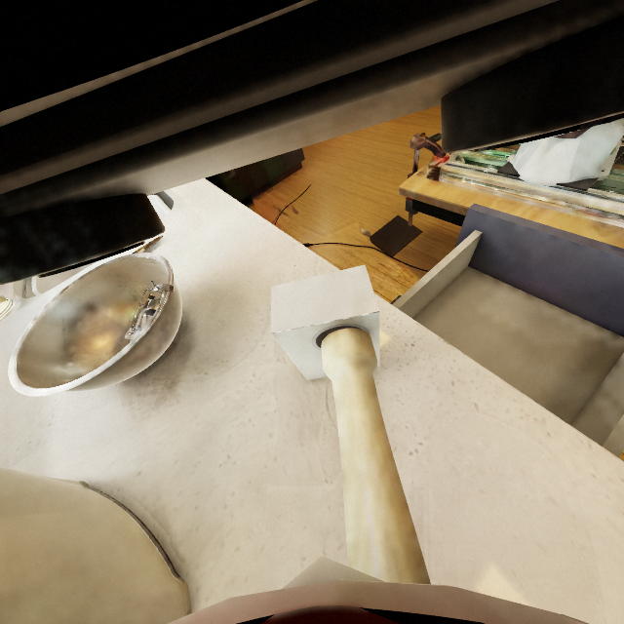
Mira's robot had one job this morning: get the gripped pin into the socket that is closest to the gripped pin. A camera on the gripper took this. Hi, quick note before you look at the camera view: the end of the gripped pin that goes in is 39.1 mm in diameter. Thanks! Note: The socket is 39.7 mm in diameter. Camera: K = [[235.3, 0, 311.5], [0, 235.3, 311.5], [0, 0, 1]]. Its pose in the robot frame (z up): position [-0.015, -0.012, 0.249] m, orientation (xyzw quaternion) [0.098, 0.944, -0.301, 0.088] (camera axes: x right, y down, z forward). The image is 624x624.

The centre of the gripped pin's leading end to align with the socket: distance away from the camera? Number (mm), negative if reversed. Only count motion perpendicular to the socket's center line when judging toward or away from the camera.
2
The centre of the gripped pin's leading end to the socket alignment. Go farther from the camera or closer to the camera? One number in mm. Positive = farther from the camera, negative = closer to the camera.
2
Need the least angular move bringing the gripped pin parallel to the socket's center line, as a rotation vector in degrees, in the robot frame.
[-5, 0, 1]
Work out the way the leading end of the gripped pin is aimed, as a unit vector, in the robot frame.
[-0.06, -0.99, -0.09]
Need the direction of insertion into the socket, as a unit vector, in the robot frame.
[-0.04, -1.00, 0.00]
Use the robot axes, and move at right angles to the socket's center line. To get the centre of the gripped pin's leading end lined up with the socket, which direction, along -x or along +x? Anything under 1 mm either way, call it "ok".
+x
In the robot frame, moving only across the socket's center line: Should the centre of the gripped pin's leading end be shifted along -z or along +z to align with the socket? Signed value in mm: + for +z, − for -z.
-2
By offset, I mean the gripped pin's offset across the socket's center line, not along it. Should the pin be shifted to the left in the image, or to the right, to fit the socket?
It should be shifted to the left.
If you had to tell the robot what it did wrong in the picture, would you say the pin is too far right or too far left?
I'd say it's too far right.
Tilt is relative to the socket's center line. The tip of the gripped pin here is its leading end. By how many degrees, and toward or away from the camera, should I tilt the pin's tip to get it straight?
5 degrees, toward the camera.
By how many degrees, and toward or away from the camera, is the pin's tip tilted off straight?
5 degrees, away from the camera.
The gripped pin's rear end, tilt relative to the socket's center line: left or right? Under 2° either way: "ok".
ok
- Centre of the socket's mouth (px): (340, 339)
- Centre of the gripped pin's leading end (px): (346, 341)
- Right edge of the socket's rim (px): (365, 335)
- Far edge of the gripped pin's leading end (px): (348, 353)
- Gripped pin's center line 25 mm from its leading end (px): (351, 371)
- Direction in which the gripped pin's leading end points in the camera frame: [-0.06, -0.76, 0.65]
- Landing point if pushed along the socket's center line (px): (345, 337)
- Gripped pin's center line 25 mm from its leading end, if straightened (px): (352, 372)
